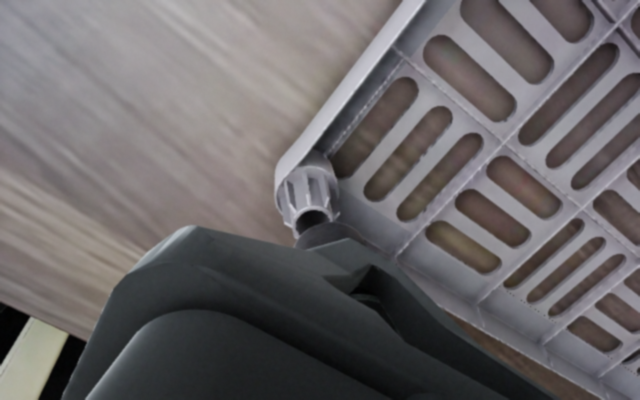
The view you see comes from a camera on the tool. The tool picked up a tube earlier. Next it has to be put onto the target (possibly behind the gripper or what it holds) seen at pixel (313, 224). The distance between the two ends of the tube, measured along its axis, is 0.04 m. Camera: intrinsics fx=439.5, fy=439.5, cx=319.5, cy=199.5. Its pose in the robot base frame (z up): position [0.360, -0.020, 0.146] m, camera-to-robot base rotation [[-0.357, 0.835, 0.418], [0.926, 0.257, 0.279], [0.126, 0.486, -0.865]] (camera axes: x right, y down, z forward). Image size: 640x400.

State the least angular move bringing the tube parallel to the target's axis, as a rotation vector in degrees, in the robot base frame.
[-3, 4, 0]
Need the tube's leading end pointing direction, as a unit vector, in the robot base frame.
[0.08, 0.05, -1.00]
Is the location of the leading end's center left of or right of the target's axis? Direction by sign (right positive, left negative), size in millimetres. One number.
2.8
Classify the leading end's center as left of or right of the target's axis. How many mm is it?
Right, 2.8 mm
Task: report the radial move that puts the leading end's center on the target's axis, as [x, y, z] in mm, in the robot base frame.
[0.4, -3.0, 0.0]
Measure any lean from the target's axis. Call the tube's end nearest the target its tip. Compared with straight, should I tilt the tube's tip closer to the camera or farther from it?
Closer to the camera.
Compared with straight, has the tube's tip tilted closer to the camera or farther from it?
Farther from the camera.
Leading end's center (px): (328, 252)
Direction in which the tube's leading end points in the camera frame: [-0.11, -0.41, 0.91]
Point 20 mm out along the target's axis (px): (321, 261)
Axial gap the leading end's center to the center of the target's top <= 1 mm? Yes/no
No
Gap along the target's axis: 15.0 mm
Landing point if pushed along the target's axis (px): (322, 226)
